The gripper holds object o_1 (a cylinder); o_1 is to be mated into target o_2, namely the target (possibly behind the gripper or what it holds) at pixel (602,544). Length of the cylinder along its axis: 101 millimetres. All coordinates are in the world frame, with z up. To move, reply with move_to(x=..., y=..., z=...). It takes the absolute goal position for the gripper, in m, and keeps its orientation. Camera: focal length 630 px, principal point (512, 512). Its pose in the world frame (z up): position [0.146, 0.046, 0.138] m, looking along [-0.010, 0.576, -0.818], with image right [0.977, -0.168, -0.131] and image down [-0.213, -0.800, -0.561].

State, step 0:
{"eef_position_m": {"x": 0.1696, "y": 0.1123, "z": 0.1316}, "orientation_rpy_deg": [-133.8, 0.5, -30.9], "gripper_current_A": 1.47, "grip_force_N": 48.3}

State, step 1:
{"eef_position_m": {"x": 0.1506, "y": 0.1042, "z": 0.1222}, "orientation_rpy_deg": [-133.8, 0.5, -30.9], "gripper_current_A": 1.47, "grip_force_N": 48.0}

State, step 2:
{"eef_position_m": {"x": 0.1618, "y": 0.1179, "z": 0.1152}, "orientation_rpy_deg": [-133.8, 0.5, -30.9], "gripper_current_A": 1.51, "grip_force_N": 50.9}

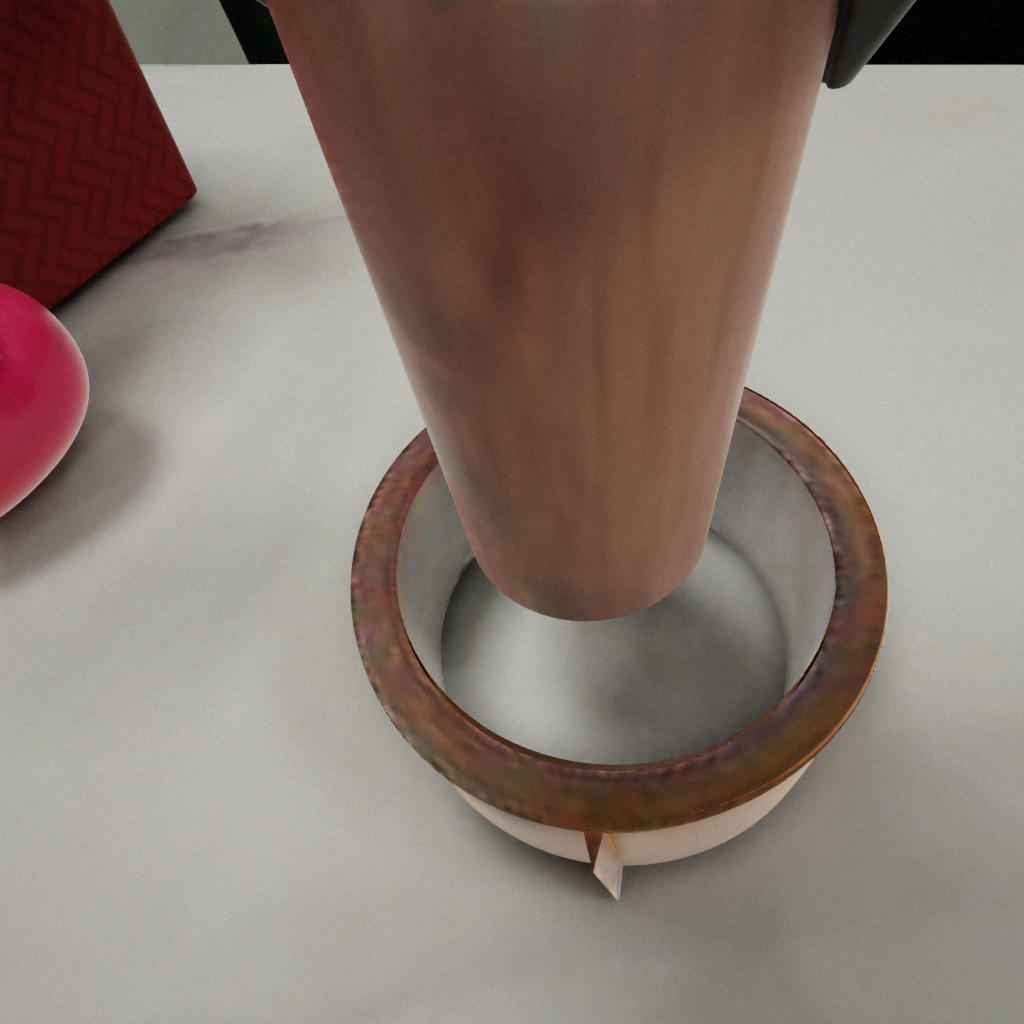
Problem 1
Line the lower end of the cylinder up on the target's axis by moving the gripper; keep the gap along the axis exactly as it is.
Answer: move_to(x=0.1635, y=0.1126, z=0.1152)
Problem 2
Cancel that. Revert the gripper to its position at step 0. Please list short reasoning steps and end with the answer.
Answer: Now at {"x": 0.1618, "y": 0.1179, "z": 0.1152}
Move by {"x": 0.0078, "y": -0.0056, "z": 0.0164}
x: 0.1618 + 0.0078 = 0.1696
y: 0.1179 - 0.0056 = 0.1123
z: 0.1152 + 0.0164 = 0.1316
Answer: move_to(x=0.1696, y=0.1123, z=0.1316)
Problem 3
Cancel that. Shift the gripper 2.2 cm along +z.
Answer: move_to(x=0.1618, y=0.1179, z=0.1372)
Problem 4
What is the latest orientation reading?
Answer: [-133.8, 0.5, -30.9]
